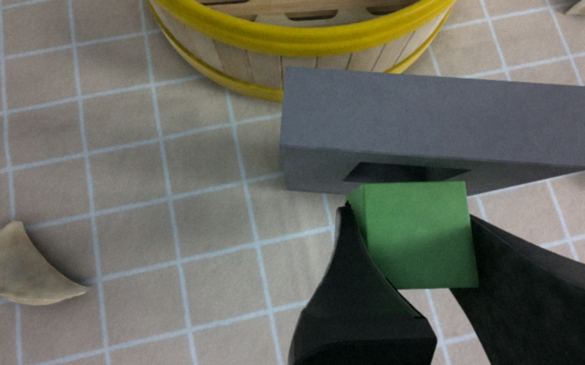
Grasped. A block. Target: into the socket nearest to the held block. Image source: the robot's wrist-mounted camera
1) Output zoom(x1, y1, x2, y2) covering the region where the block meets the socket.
zoom(290, 60, 560, 330)
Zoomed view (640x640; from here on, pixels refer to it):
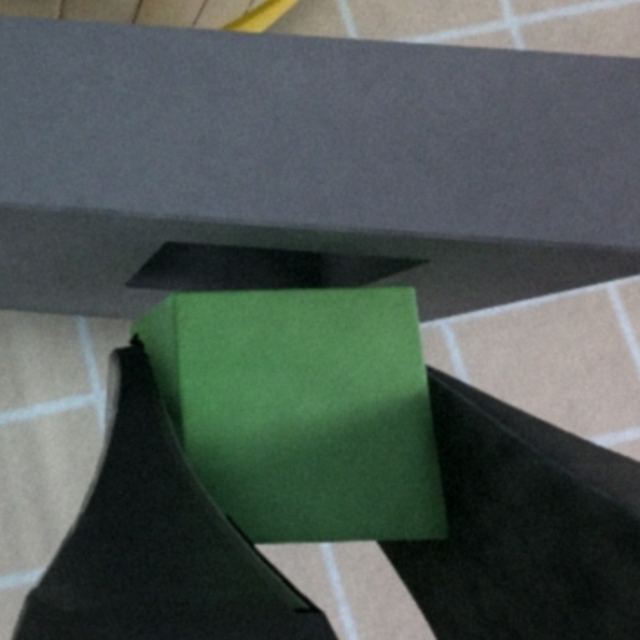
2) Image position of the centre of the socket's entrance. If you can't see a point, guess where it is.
[253, 275]
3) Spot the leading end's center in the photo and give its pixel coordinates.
[252, 306]
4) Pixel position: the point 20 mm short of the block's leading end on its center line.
[263, 431]
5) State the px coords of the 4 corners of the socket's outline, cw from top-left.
[163, 240], [434, 260], [320, 301], [122, 287]
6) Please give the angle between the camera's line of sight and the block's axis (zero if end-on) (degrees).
82
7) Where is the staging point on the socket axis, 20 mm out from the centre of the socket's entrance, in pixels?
[251, 391]
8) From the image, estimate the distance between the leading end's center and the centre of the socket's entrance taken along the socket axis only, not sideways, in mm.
6.7
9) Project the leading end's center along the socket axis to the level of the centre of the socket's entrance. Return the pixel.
[252, 266]
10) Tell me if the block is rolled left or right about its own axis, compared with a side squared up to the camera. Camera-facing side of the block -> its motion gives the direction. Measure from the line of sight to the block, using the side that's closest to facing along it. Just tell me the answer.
right
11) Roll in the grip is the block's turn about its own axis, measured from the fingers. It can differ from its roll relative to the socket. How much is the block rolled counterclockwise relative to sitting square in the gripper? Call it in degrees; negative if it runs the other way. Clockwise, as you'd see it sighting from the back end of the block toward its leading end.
1
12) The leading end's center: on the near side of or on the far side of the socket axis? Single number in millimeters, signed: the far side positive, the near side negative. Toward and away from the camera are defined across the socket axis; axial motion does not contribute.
-7.1
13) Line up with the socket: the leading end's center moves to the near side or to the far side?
far side
